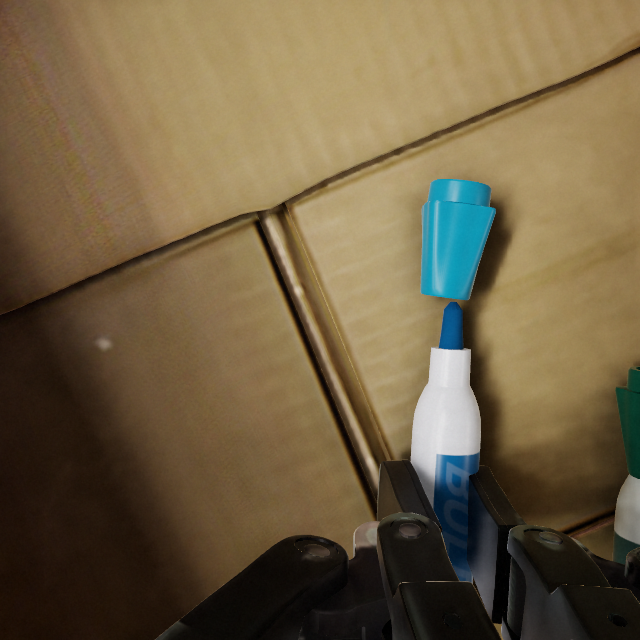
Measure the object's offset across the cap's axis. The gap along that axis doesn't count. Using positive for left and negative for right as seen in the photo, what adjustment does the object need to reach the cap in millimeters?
+2 mm
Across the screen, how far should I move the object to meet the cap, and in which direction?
2 mm to the left
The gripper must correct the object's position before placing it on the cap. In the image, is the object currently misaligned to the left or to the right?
To the right
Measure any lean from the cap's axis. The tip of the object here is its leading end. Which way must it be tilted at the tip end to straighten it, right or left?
right
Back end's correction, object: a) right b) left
b
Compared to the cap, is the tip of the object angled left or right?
Left.
